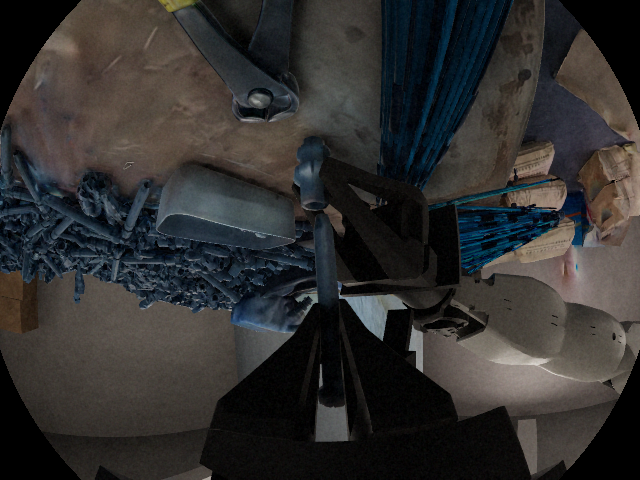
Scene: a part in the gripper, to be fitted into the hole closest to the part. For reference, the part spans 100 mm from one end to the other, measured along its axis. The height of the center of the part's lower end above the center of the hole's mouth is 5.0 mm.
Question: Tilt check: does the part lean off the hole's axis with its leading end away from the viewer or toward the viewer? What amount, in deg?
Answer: Away, 1°

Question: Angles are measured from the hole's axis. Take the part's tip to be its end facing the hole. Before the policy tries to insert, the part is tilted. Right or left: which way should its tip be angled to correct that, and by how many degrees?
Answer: Right, 2 degrees

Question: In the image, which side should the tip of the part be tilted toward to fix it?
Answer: Right

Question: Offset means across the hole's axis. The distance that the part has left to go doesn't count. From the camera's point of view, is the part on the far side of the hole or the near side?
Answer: The far side

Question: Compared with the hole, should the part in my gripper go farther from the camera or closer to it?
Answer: It should go closer to the camera.
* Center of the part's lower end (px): [321, 215]
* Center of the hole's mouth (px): [315, 205]
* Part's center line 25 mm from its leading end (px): [325, 261]
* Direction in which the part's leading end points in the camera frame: [-0.07, -0.97, 0.25]
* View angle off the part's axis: 70°
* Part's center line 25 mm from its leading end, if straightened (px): [324, 261]
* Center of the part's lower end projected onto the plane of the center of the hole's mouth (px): [321, 207]
